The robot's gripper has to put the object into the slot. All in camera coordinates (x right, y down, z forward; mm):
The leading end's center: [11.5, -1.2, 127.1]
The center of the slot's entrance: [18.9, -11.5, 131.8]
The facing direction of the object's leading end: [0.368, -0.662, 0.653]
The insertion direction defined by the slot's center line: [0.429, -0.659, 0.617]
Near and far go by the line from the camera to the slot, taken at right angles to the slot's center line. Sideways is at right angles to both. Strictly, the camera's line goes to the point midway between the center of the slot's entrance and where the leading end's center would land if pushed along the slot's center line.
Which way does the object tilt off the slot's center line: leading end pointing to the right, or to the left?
Left
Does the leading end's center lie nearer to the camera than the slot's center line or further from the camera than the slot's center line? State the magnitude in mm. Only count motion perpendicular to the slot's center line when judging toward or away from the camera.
Further, 4.0 mm
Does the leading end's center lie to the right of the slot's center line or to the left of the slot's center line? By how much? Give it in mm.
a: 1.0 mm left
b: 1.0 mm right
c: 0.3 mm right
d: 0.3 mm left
a
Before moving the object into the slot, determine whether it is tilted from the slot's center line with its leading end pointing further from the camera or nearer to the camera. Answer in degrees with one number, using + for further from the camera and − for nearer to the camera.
2
